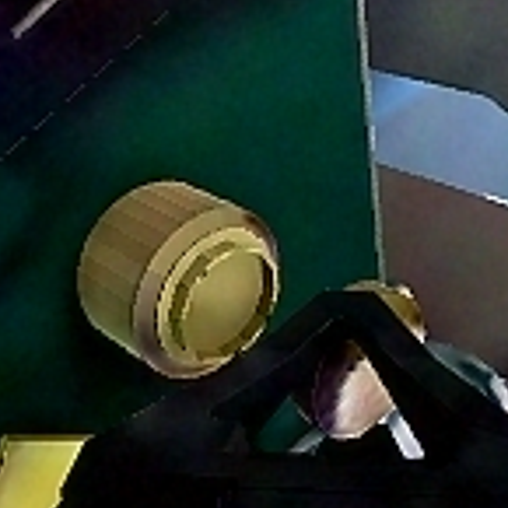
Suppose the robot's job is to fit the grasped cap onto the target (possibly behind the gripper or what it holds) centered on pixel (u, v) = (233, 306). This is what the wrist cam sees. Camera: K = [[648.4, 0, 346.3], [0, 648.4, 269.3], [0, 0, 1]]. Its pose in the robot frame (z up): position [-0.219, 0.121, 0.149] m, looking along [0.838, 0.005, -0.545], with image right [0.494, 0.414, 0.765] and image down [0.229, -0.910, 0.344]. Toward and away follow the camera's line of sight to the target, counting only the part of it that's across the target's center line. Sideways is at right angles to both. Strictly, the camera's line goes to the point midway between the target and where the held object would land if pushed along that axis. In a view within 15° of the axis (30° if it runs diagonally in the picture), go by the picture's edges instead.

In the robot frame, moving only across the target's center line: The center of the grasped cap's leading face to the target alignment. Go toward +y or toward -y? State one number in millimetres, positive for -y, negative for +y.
2.0

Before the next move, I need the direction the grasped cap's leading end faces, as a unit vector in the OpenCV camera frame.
[-0.69, -0.33, 0.65]

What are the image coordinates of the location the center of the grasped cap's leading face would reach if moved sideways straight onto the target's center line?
(318, 353)

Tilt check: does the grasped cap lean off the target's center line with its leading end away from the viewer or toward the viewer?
Away

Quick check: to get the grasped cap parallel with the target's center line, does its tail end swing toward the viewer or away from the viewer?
Away

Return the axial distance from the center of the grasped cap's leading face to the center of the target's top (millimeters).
30.7

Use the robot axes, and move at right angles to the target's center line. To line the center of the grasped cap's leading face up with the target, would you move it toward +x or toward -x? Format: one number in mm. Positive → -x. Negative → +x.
13.9

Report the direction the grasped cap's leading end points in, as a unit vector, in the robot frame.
[0.12, 0.02, -0.99]

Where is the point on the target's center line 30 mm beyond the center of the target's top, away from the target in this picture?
(315, 352)

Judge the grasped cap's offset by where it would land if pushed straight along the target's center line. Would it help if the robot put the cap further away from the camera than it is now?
No

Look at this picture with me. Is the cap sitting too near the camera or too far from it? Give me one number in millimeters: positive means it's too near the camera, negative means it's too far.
-13.5 mm

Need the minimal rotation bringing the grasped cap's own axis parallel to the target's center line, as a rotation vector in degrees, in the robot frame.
[-1, 7, 0]

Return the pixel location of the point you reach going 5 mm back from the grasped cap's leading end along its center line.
(363, 361)

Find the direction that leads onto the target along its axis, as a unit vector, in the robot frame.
[0.00, 0.00, -1.00]

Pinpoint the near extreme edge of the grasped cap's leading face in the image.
(306, 327)

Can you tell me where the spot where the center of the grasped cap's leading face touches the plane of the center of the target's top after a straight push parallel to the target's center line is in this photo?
(267, 308)

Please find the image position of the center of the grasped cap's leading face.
(349, 353)

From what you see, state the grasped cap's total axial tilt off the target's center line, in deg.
7
